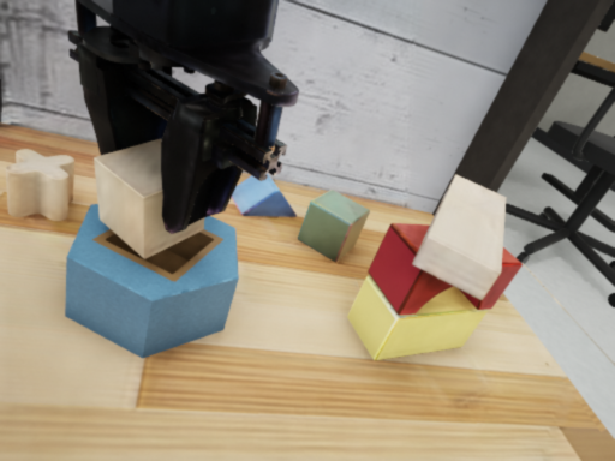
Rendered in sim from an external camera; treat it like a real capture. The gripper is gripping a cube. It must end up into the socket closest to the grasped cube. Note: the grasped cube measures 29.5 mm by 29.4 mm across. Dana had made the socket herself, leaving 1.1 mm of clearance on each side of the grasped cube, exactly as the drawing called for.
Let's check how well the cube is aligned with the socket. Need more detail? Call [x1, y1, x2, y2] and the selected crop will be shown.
[10, 70, 280, 340]
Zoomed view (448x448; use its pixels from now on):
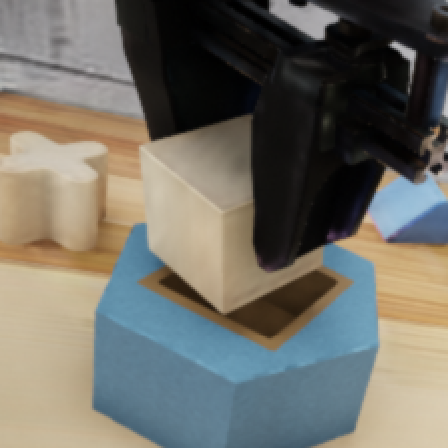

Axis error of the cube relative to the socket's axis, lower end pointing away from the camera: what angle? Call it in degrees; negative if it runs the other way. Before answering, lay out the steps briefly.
If it were straight, the cube would be seen about 56° from end-on
It's seen about 50° from end-on
Its top leans 56 - 50 = 6° nearer to the camera, so its lower end points further from the camera
Final answer: 6

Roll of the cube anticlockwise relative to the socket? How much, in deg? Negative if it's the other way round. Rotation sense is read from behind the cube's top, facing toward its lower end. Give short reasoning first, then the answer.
Across its lower end, its midline runs from (184, 281) to (285, 237)
Matched to the socket, that would run from (197, 290) to (273, 229)
So it's rolled about 17° clockwise
Final answer: -17

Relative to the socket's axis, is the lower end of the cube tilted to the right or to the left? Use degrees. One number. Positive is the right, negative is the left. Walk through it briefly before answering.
Lower end at (237, 258)
20 mm back along its center line: (238, 192)
If it were straight, that would be at (248, 189)
The difference has a component of 9.1 px to the left
At about 4.53 px/mm, that's 9.1 / 4.53 = 2.0 mm
Its top leans asin(2.0 / 20) = 6° that way, so its lower end points to the right
Final answer: 6

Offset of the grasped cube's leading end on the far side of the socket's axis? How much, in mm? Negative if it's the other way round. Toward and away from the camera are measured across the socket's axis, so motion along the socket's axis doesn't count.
2.7

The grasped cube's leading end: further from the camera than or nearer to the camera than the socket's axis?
Further

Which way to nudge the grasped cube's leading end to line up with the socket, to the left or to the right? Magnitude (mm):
4.7 mm right

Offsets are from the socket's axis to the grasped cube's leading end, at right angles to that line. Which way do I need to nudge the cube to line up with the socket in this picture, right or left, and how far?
Right, 4.7 mm
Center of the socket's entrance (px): (254, 281)
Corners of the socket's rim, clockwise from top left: (156, 282), (240, 233), (339, 281), (270, 339)
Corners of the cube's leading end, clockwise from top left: (148, 249), (250, 209), (322, 266), (223, 316)
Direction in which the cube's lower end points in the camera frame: [-0.22, 0.76, 0.62]
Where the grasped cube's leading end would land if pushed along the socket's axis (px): (235, 272)
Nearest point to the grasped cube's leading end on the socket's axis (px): (256, 267)
